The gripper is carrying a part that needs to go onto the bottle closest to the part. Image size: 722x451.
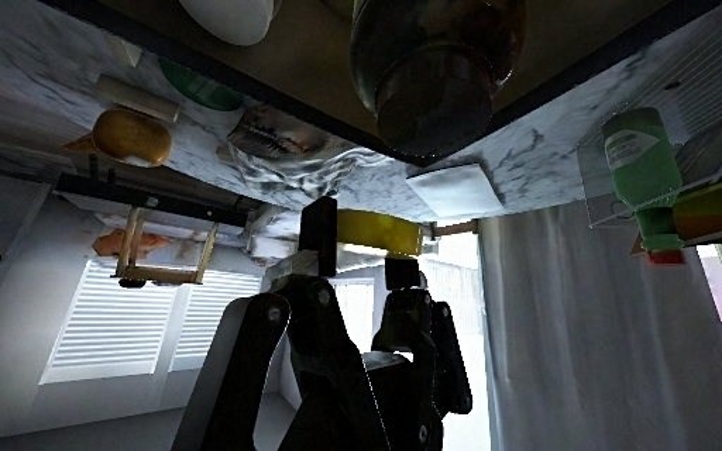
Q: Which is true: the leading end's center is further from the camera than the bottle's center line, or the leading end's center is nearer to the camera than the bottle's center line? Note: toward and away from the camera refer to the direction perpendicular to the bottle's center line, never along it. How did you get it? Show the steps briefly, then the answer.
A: Leading end at (370, 224), bottle at (430, 126)
Gap along the axis ≈ 38.8 mm
Pushed straight on, it lands at (374, 162)
Its miss has a component of 33.4 px further from the camera
Scale that way ≈ 1.17 px/mm
Offset = 33.4 / 1.17 = 28.5 mm
=> further
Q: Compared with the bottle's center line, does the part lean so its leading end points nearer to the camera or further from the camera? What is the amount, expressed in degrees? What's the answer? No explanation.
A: 5 degrees nearer
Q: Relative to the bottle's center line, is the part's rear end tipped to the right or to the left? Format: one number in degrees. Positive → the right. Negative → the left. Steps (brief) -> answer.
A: Leading end at (370, 224)
10 mm back along its center line: (367, 242)
If it were straight, that would be at (369, 241)
The difference has a component of 2.2 px to the left
At about 1.85 px/mm, that's 2.2 / 1.85 = 1.2 mm
Its rear end leans asin(1.2 / 10) = 7° that way, so its leading end points to the right
=> -7
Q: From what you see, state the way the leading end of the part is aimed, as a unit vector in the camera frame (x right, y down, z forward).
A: [0.17, -0.97, 0.19]
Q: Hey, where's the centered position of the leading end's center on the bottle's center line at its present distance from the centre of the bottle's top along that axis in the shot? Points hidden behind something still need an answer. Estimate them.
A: (432, 204)
